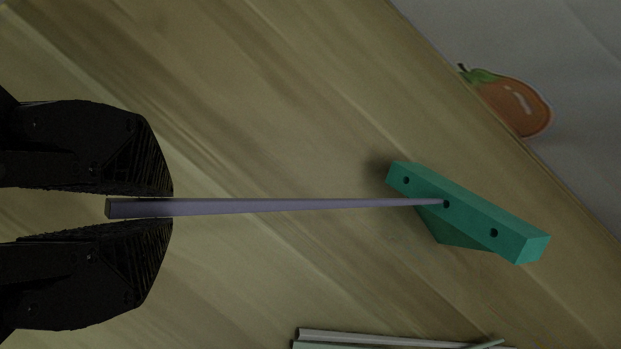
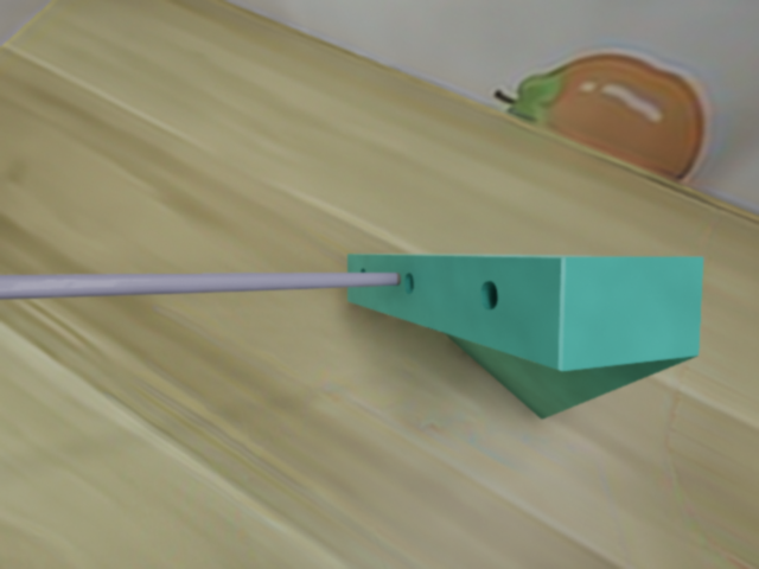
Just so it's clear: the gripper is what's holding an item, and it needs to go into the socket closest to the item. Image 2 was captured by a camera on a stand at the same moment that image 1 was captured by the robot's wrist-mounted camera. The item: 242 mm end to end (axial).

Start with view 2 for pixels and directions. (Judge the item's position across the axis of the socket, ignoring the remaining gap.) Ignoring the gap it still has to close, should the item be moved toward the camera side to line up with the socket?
Yes
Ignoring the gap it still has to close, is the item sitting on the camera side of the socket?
No
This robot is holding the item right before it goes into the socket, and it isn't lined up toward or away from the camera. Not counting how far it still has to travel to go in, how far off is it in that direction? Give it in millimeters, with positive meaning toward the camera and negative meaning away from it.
-3 mm
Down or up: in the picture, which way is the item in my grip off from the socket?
up
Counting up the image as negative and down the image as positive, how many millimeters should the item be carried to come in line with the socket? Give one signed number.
+1 mm
